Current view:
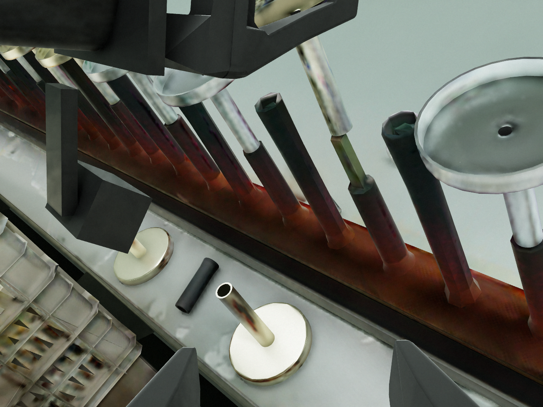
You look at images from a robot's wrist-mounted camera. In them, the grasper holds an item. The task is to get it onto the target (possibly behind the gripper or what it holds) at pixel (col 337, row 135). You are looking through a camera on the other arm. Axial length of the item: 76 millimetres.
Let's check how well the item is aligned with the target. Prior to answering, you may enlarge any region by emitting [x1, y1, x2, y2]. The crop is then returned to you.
[290, 70, 390, 170]
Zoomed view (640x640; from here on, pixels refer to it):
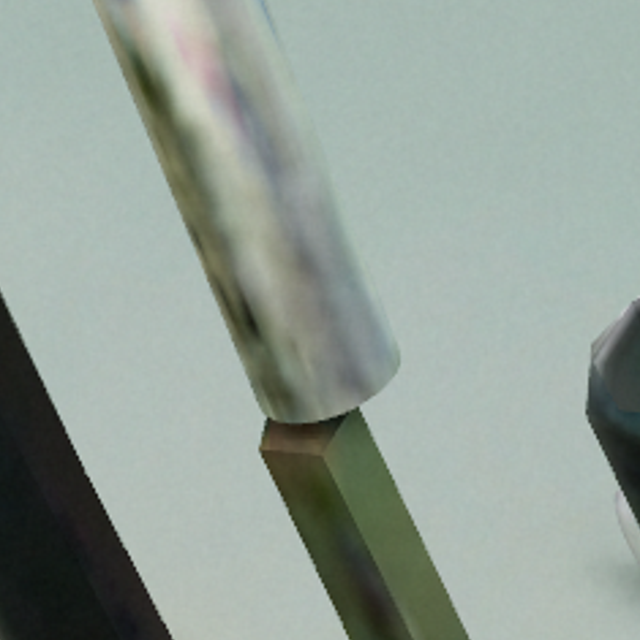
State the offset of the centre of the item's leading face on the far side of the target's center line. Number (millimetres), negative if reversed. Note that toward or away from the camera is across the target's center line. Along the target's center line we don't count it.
1.7
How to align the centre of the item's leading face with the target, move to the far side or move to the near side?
near side
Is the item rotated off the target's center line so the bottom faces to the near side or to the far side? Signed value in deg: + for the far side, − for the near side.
-7
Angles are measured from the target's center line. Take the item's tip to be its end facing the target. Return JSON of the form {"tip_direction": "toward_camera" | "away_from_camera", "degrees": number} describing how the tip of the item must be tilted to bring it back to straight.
{"tip_direction": "away_from_camera", "degrees": 7}
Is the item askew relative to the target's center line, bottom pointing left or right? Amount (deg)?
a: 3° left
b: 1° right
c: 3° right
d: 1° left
a
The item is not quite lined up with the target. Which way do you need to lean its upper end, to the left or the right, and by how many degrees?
To the left, 3°
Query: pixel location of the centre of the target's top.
(302, 417)
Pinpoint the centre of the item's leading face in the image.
(329, 378)
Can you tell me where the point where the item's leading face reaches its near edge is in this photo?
(346, 412)
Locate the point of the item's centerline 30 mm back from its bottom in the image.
(206, 68)
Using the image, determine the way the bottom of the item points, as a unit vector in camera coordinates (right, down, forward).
[0.39, 0.74, 0.55]
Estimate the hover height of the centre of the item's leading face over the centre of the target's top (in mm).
1.1 mm
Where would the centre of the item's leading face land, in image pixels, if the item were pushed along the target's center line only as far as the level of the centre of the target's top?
(334, 388)
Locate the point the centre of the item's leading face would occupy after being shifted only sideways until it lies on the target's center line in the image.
(297, 407)
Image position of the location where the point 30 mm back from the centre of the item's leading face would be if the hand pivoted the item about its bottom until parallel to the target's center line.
(195, 98)
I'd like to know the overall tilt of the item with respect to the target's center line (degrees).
8°
